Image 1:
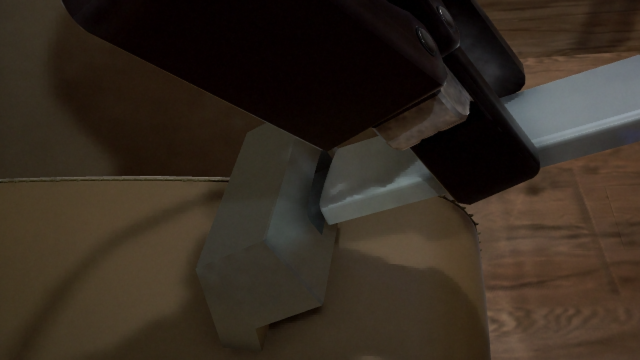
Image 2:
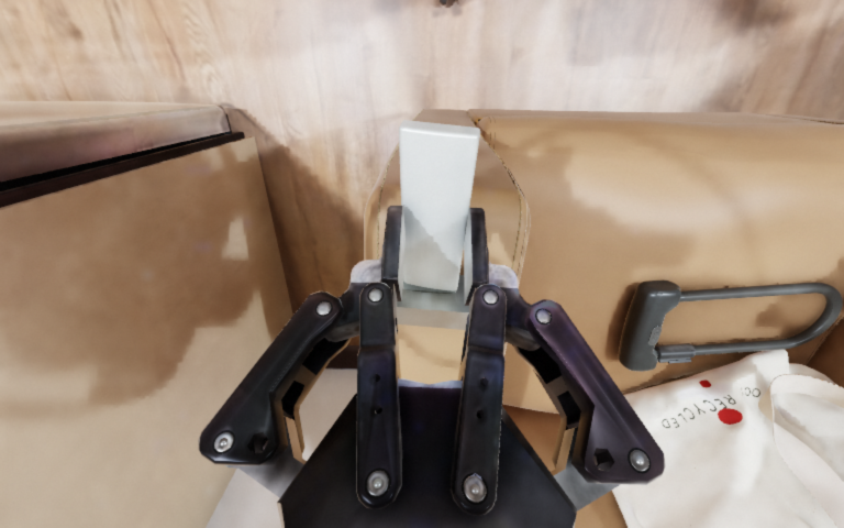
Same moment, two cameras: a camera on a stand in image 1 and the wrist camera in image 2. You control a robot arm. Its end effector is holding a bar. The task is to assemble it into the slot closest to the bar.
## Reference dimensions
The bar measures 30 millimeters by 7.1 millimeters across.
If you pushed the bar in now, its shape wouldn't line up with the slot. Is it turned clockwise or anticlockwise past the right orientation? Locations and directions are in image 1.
It's turned clockwise past it.
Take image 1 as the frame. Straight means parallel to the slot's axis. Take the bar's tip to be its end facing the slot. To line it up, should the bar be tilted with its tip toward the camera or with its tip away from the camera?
Tilt it 4° with its tip away from the camera.
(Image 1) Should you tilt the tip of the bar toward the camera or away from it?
away
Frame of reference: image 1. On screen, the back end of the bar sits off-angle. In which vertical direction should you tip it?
Up
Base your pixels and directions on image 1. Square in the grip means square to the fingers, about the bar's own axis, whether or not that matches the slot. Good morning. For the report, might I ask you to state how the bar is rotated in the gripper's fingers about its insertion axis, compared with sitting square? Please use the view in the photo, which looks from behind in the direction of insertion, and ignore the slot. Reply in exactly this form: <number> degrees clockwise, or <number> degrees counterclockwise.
9 degrees clockwise
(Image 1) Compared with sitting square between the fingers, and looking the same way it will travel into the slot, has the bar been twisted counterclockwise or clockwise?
clockwise
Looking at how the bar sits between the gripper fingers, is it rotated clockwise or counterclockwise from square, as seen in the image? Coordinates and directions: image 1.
Clockwise
